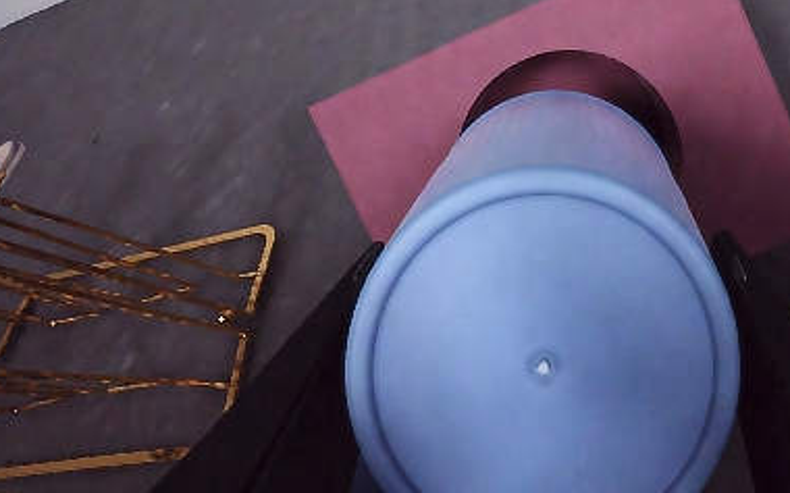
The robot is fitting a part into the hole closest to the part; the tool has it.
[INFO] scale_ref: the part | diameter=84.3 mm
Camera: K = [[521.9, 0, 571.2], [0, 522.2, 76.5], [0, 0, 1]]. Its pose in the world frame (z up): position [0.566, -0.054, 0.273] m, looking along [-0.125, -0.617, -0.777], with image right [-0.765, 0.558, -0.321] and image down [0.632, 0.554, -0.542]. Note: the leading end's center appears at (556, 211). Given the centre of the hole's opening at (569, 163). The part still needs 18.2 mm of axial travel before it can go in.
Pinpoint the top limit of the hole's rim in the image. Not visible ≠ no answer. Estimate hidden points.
(569, 49)
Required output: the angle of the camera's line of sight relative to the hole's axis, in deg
13 deg
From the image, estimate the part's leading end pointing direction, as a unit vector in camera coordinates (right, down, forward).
[-0.01, 0.05, 1.00]
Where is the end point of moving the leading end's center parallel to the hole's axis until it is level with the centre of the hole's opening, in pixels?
(557, 196)
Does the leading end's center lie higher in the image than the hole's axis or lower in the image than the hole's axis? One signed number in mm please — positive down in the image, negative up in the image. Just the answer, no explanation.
13
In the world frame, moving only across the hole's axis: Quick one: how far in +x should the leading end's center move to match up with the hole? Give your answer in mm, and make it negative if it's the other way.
-12
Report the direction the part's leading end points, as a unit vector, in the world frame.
[-0.09, -0.60, -0.80]
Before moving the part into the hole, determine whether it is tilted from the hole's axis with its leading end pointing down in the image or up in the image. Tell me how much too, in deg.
Down, 6 deg
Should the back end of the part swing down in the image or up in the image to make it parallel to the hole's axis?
Down
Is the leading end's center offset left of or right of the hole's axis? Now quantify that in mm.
Left, 5 mm
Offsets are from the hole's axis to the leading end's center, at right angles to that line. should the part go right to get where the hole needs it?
yes
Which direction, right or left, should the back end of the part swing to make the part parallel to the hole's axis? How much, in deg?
0 deg
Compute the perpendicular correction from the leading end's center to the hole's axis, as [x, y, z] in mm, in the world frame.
[-11.7, -3.9, 6.0]
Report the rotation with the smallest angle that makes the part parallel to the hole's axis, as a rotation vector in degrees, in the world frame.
[-5, 4, -2]
